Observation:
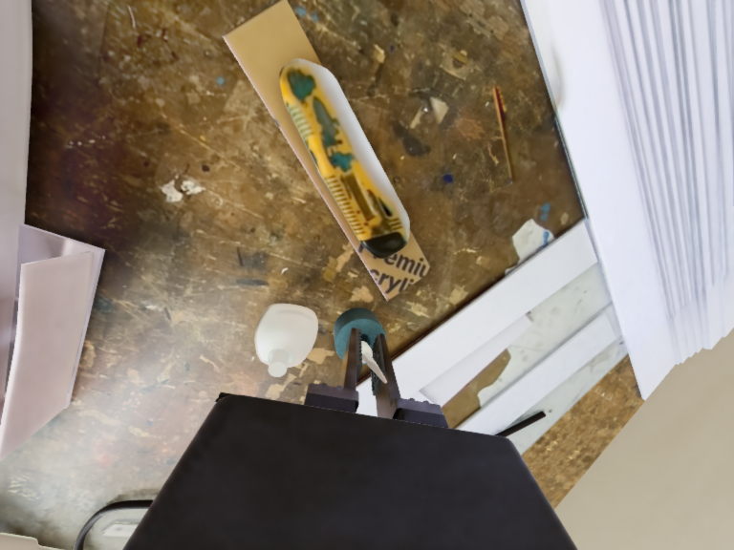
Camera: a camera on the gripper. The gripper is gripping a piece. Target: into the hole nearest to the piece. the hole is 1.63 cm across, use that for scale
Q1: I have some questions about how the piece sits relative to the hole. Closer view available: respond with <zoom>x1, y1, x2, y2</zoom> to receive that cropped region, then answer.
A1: <zoom>300, 330, 410, 440</zoom>
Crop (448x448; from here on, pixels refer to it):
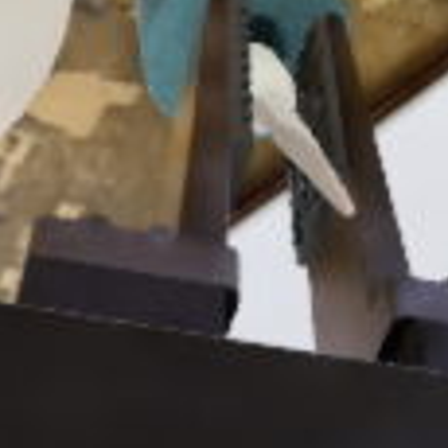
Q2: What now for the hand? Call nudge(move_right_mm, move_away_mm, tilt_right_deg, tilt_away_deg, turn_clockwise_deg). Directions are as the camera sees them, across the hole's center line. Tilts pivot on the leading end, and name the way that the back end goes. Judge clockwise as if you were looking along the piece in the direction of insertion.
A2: nudge(2.1, 0.7, -5, 20, 0)
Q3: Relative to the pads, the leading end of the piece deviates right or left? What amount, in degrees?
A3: 1 deg left
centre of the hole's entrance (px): (249, 50)
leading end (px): (247, 79)
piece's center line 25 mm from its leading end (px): (270, 109)
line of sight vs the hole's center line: 32 deg
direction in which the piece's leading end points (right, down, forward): [-0.18, 0.09, 0.98]
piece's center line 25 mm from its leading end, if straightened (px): (271, 158)
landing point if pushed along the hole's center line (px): (239, 51)
